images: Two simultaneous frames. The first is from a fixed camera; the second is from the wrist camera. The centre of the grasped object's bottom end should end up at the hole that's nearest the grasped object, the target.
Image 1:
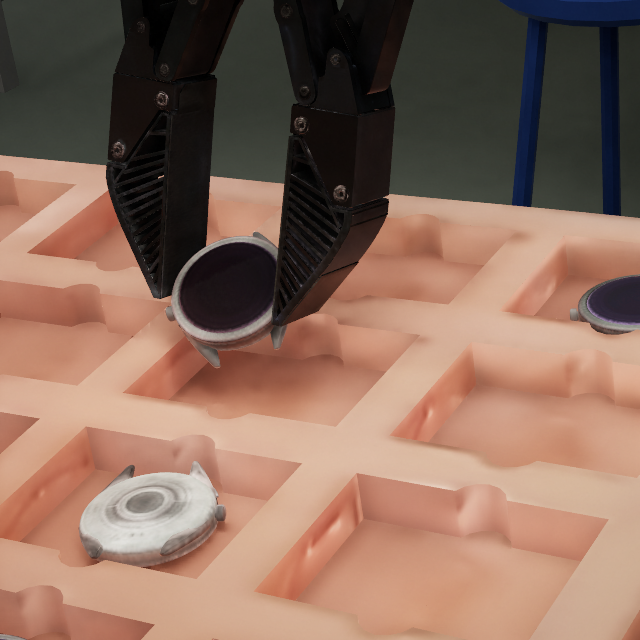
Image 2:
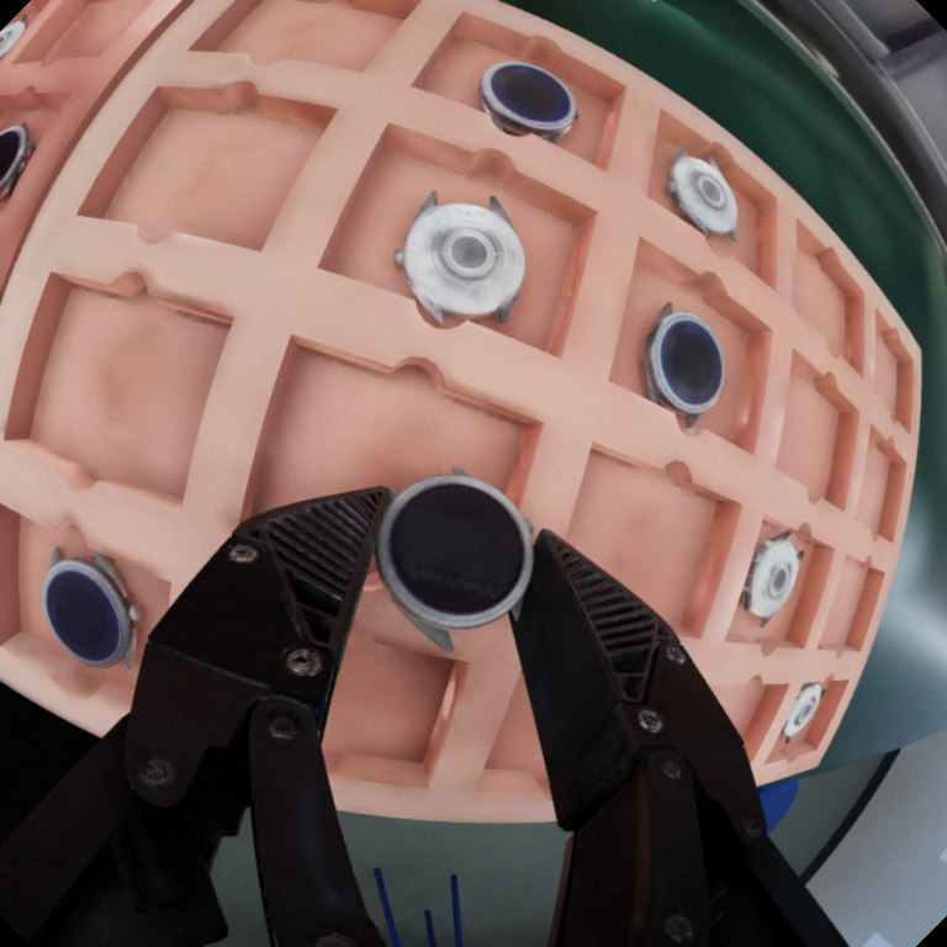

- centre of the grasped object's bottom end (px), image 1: (239, 302)
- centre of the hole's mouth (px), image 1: (272, 365)
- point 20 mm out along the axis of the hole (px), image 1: (262, 311)
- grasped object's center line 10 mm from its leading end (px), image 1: (229, 286)
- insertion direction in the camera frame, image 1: [0.14, 0.88, 0.45]
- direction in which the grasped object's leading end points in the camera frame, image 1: [0.28, 0.52, 0.81]
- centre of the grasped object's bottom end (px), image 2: (450, 556)
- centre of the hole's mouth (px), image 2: (392, 476)
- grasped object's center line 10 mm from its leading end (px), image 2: (459, 546)
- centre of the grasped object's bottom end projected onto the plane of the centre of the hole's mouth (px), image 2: (441, 545)
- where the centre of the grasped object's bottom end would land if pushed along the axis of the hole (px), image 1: (245, 335)
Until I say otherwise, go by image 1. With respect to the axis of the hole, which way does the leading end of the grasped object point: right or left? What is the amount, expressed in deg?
right, 12 degrees
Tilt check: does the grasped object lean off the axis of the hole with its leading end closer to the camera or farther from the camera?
farther
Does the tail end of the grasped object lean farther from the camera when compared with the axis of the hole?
no
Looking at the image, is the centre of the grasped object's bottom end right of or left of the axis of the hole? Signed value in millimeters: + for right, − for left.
-7.2
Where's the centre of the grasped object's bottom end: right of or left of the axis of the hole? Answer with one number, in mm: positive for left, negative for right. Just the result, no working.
7.2
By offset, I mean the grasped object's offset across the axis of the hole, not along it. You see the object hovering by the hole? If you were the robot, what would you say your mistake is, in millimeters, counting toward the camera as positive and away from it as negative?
-24.5 mm
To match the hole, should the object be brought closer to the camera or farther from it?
Closer
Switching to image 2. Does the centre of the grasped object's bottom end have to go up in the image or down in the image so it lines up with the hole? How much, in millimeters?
up, 21.2 mm
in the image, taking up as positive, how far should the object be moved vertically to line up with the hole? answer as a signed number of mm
+21.2 mm
